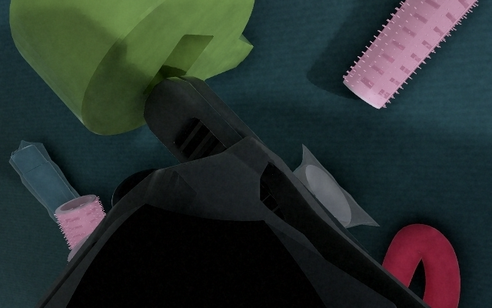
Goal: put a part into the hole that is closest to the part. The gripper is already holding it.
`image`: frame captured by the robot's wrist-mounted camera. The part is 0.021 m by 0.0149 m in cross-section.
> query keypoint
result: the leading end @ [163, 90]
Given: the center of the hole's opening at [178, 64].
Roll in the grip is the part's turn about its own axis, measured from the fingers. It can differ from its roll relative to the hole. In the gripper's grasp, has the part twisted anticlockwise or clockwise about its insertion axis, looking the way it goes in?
Anticlockwise
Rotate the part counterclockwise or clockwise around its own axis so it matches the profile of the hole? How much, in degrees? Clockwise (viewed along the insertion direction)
clockwise, 3 deg
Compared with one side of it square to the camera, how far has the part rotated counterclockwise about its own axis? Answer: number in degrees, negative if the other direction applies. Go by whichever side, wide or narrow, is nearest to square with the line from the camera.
34
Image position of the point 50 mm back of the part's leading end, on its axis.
[263, 197]
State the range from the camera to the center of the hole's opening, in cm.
11.6 cm
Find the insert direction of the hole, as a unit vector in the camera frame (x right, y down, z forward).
[-0.67, -0.74, 0.02]
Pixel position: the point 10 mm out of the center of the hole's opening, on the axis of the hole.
[198, 85]
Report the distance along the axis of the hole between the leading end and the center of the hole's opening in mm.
3.3 mm
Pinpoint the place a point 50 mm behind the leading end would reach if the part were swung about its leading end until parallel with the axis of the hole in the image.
[261, 198]
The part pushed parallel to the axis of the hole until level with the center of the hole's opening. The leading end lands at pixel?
[156, 83]
